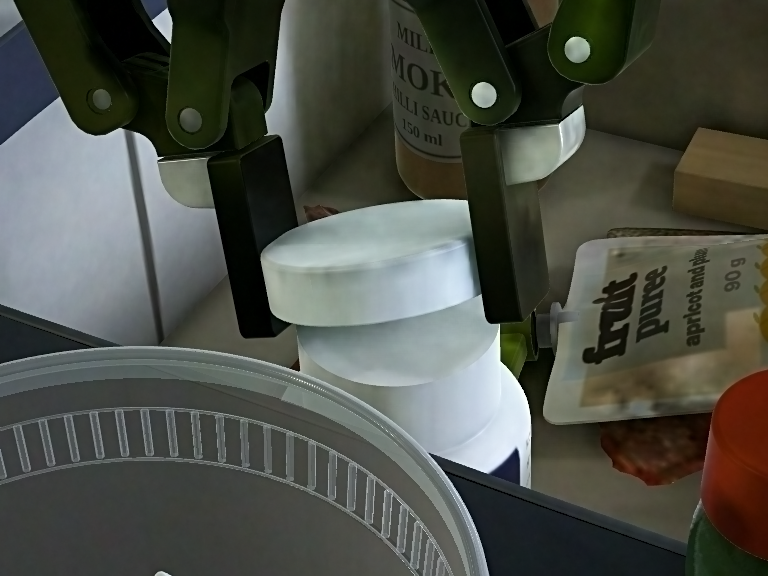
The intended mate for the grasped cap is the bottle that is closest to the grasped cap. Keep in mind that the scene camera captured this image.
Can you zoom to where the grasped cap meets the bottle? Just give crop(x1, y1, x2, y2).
crop(190, 80, 630, 520)
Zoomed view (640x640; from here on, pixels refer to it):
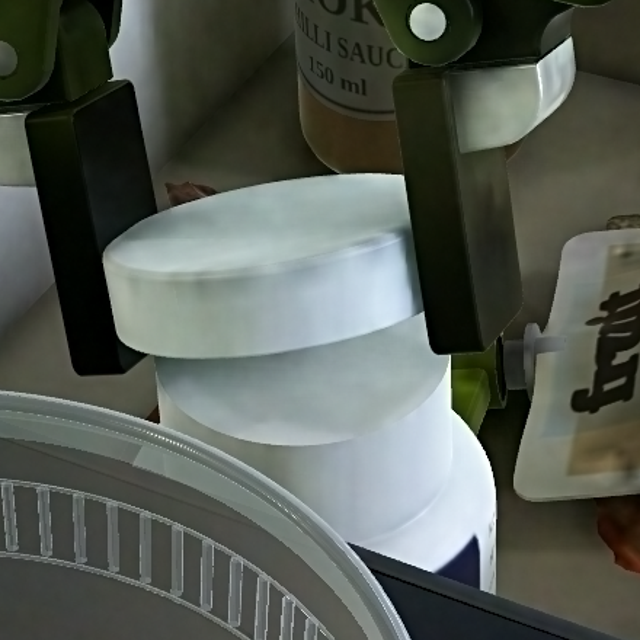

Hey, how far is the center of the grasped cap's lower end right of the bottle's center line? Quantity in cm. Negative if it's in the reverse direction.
-0.2

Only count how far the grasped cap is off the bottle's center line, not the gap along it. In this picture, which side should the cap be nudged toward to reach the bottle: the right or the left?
It should be nudged toward the right.

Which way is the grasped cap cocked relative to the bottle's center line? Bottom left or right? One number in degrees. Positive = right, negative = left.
+7

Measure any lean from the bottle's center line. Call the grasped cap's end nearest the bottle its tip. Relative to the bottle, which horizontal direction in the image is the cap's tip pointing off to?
Right

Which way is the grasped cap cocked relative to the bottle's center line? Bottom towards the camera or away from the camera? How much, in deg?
22° towards

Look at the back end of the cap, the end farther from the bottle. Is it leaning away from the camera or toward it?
Away

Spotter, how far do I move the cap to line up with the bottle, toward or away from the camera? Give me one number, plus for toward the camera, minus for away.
-4 mm

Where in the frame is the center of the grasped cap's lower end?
x=288, y=302

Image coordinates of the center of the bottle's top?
x=302, y=349

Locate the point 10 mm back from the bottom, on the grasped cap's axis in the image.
x=276, y=231

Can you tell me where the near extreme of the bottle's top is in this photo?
x=307, y=445

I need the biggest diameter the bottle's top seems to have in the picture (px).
293

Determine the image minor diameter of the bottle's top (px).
180

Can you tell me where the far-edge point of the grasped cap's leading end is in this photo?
x=294, y=257

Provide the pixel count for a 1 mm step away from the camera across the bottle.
4.5

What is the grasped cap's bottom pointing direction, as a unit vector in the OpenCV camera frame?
[0.17, 0.95, 0.27]

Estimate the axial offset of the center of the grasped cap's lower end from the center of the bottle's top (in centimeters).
1.1

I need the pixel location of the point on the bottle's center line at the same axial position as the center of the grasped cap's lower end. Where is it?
x=299, y=282
